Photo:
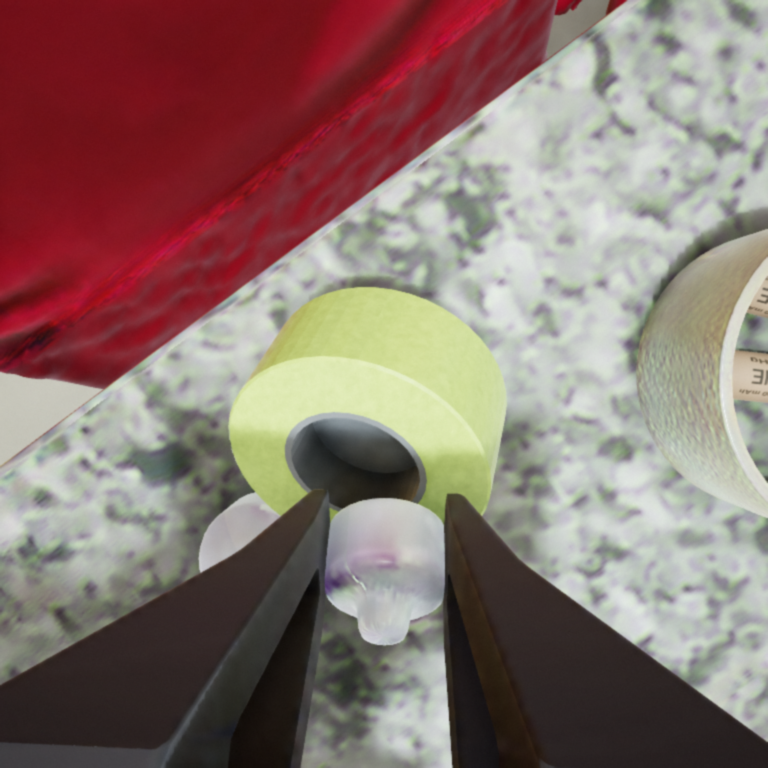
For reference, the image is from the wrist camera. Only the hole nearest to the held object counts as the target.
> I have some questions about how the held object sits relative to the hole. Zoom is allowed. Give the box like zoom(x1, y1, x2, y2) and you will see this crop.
zoom(190, 358, 600, 768)
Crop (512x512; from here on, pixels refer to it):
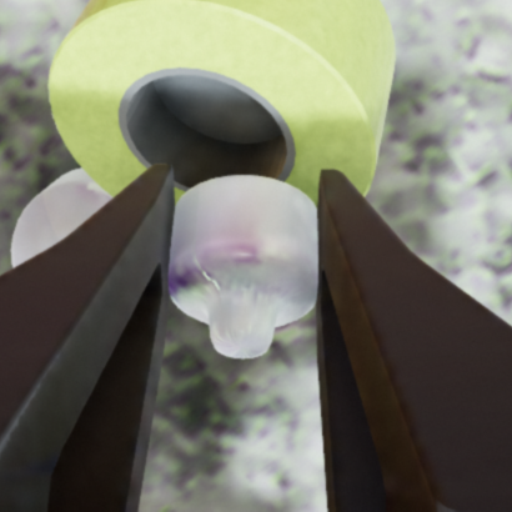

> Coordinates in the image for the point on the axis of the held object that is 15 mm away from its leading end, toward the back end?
(242, 307)

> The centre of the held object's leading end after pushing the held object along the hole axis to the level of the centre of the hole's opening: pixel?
(264, 162)

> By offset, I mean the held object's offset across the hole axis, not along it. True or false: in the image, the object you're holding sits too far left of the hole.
False

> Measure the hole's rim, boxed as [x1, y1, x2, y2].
[126, 75, 287, 195]

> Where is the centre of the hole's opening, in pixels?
(205, 138)

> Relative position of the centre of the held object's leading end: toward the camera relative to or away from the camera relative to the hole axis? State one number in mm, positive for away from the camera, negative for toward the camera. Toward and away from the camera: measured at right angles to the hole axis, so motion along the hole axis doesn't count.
0.5

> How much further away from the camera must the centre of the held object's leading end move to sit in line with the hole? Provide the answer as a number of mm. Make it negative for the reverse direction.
-0.5

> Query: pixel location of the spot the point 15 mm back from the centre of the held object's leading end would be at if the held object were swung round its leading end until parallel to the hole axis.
(219, 300)

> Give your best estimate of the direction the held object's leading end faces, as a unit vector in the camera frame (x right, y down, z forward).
[0.04, -0.69, 0.73]

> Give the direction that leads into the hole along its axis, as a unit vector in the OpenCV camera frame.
[0.26, -0.61, 0.75]

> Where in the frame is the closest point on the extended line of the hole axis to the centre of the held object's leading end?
(183, 191)

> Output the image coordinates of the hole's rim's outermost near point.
(223, 81)

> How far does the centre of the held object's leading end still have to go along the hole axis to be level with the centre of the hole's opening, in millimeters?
11.6 mm

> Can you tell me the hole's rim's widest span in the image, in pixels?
167

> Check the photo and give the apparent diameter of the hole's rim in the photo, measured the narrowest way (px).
110

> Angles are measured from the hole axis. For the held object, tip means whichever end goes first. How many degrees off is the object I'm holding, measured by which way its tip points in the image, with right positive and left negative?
-13°

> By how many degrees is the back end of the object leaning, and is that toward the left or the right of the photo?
13°, toward the right.
